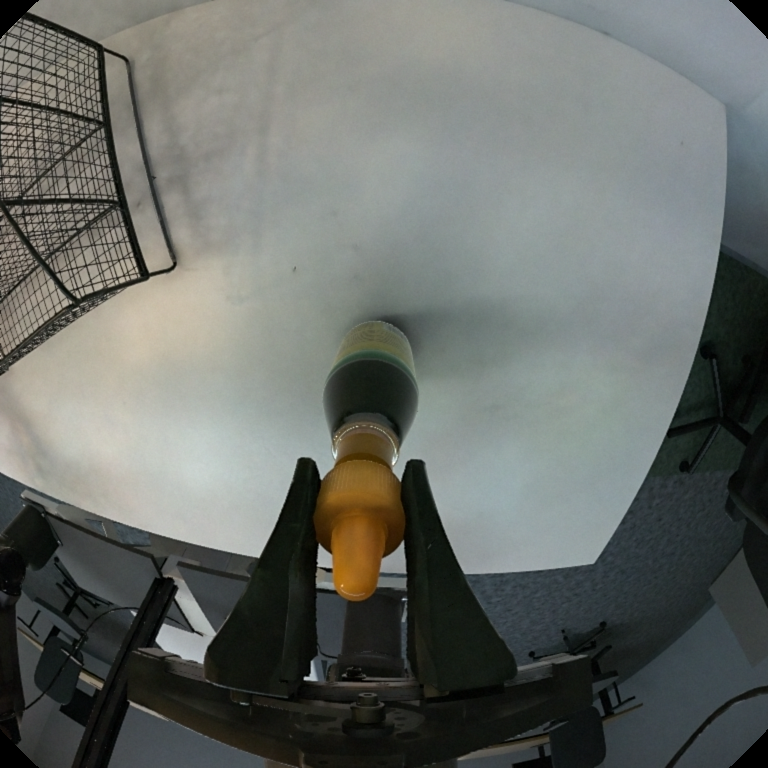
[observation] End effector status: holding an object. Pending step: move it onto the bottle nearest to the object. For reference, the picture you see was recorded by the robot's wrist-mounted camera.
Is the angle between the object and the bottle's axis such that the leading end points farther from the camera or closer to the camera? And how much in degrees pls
Farther, 9.5°
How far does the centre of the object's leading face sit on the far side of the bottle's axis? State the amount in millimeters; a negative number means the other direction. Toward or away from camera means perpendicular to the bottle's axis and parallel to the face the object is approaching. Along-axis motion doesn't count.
-6.1
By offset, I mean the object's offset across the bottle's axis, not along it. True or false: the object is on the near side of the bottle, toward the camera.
True
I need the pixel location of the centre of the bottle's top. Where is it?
(362, 477)
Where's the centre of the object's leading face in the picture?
(361, 497)
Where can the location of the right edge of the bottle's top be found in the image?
(393, 480)
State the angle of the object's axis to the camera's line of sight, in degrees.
33.4°
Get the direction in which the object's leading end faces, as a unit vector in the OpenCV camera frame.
[-0.02, -0.26, 0.97]
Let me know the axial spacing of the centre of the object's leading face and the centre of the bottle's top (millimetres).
18.7 mm
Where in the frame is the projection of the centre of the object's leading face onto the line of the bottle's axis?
(359, 509)
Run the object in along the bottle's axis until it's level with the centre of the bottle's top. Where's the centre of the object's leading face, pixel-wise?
(364, 465)
